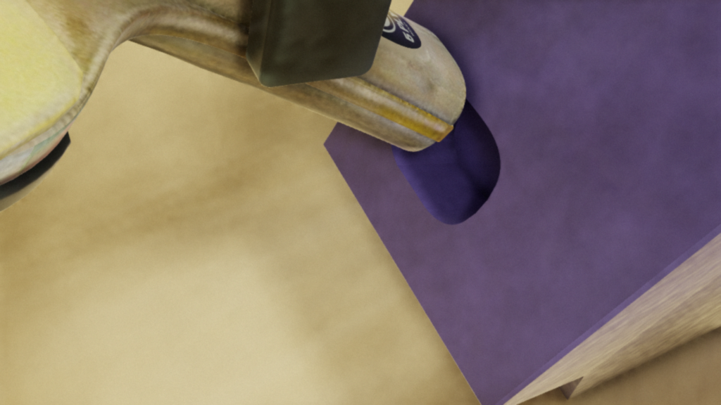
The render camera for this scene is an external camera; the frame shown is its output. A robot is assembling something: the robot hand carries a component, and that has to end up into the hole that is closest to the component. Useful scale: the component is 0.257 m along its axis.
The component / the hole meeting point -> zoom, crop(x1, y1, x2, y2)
crop(230, 20, 570, 360)
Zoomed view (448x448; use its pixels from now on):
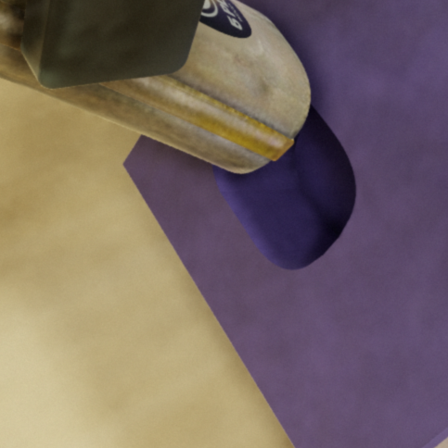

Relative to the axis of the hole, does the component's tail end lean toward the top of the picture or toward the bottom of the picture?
up

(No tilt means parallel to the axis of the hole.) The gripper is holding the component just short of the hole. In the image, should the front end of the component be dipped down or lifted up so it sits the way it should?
up

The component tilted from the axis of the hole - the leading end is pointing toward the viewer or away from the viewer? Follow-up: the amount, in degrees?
away, 6 degrees

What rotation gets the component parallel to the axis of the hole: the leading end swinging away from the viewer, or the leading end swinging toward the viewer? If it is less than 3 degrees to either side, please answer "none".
toward

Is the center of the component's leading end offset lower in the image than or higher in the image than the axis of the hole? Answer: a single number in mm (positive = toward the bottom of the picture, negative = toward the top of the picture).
-15
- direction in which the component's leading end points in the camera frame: [0.65, 0.17, 0.74]

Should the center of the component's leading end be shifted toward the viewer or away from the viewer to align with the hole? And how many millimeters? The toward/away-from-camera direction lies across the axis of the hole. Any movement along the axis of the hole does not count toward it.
toward, 6 mm

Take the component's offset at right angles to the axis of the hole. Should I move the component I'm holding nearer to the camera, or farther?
I should move it nearer.
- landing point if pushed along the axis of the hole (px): (256, 92)
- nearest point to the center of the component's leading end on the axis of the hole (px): (268, 172)
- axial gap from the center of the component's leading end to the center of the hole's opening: 3 mm
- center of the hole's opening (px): (278, 172)
